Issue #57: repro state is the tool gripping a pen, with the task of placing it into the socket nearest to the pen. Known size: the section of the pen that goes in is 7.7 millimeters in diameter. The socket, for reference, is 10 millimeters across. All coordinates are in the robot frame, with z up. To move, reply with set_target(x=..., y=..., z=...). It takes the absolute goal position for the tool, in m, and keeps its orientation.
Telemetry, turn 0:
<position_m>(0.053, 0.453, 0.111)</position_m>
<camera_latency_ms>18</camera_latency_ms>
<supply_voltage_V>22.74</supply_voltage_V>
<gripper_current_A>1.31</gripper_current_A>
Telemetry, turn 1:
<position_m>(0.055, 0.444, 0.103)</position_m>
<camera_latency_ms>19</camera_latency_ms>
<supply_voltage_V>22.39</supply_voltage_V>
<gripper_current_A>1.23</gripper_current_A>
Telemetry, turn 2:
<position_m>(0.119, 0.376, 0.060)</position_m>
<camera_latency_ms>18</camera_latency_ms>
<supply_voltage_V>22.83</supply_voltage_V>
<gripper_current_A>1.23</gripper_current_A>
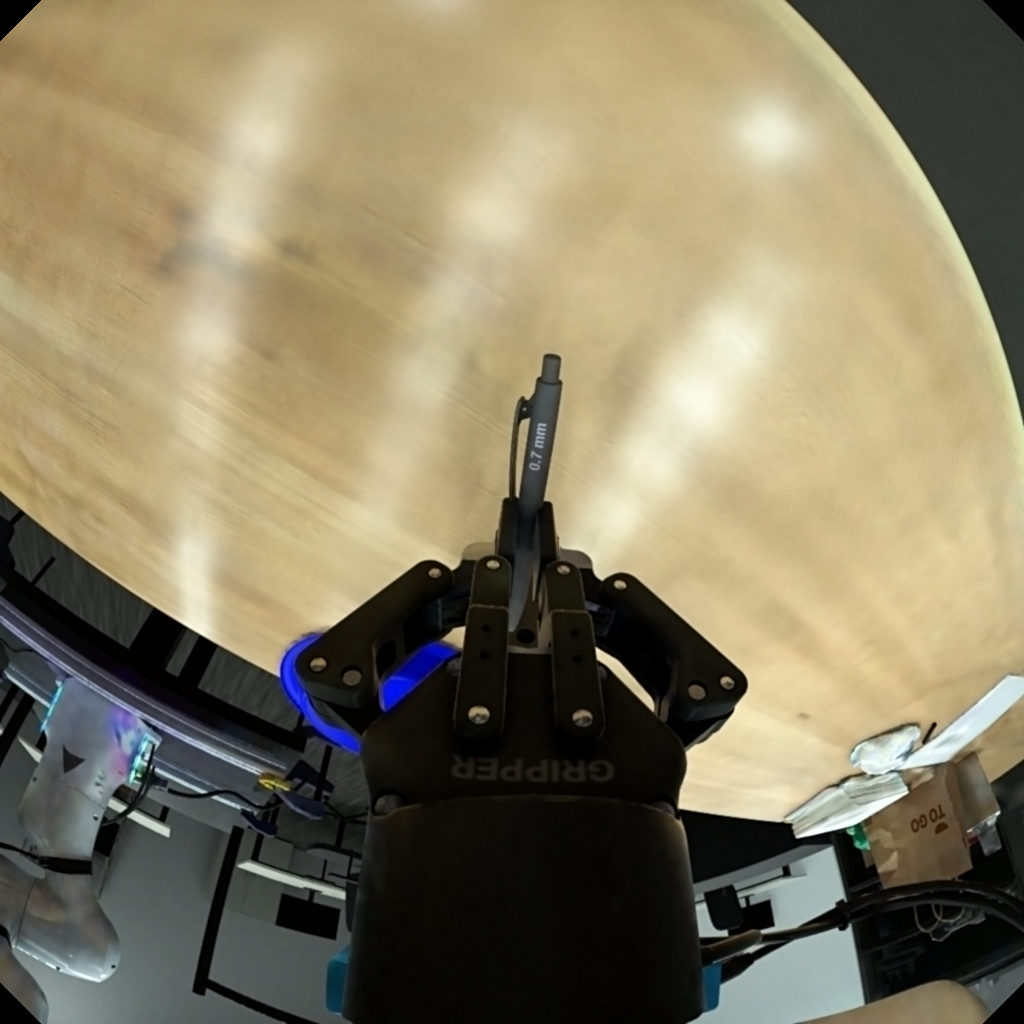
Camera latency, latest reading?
18 ms
